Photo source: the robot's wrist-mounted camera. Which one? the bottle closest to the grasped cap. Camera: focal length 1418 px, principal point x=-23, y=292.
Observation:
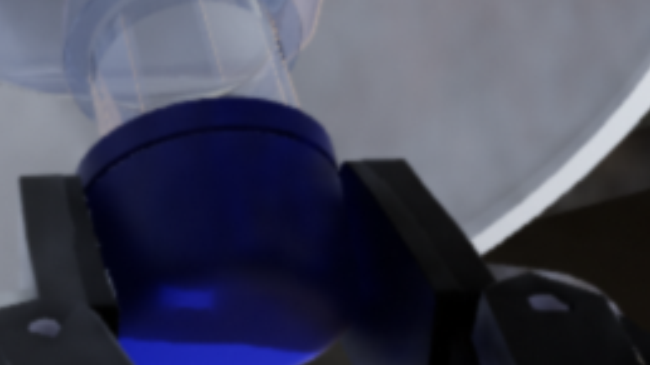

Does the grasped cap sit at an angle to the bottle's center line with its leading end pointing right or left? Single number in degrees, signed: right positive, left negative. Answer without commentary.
4
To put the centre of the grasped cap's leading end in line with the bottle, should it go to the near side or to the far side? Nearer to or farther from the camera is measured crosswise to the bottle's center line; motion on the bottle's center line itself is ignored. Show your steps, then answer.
Leading end at x=202, y=177, bottle at x=210, y=159
Gap along the axis ≈ 5.3 mm
Pushed straight on, it lands at x=194, y=146
Its miss has a component of 16.9 px to the near side
Scale that way ≈ 5.56 px/mm
Offset = 16.9 / 5.56 = 3.0 mm
Final answer: far side
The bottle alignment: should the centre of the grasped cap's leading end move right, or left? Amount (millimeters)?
1.5 mm right
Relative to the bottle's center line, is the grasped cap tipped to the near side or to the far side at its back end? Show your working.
Leading end at x=202, y=177
20 mm back along its center line: x=226, y=320
If it were straight, that would be at x=235, y=303
The difference has a component of 17.3 px to the far side
At about 5.36 px/mm, that's 17.3 / 5.36 = 3.2 mm
Its back end leans asin(3.2 / 20) = 9° that way, so its leading end points to the near side
Final answer: far side
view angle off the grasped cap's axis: 57°
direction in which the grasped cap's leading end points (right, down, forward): [-0.06, -0.86, 0.50]
